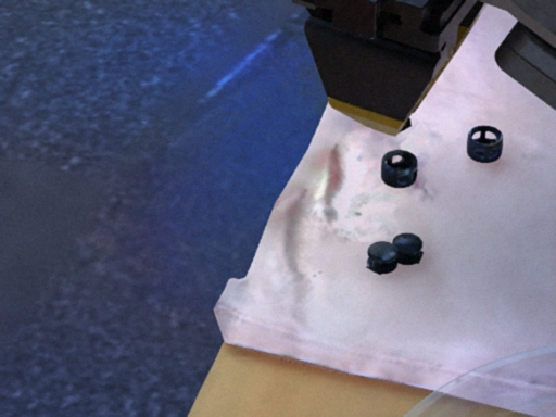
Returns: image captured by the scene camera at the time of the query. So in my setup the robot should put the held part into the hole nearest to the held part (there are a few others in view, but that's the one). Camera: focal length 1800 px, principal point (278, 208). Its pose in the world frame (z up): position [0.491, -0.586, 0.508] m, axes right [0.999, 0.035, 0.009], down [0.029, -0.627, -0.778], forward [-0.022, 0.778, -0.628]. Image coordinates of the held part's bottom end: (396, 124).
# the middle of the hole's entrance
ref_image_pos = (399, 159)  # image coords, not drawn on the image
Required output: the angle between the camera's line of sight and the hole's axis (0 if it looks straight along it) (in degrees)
52.8
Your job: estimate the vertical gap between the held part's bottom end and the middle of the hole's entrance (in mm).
14.0
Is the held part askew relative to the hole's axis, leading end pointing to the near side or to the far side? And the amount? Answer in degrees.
2.9 deg to the near side
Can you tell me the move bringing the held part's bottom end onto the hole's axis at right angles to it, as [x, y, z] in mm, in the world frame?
[1.9, -7.7, 0.0]
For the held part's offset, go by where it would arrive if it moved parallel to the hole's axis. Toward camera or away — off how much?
7.5 mm away from the camera.
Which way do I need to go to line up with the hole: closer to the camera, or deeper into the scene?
Closer to the camera.
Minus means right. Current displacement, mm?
2.3 mm
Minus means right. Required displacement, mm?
-2.3 mm
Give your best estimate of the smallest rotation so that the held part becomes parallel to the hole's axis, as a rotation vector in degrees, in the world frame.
[4, 12, 0]
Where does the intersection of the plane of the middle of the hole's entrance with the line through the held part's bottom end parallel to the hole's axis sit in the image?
(395, 149)
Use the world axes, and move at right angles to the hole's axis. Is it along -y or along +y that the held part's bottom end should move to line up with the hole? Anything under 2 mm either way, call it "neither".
-y
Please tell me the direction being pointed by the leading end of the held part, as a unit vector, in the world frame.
[0.20, -0.06, -0.98]
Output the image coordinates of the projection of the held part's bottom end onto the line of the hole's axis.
(401, 135)
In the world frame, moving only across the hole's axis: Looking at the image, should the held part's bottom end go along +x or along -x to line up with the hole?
+x
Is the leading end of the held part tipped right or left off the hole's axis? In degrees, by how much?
11.9 deg right
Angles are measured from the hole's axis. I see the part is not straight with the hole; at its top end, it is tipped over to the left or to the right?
It is tipped to the left.
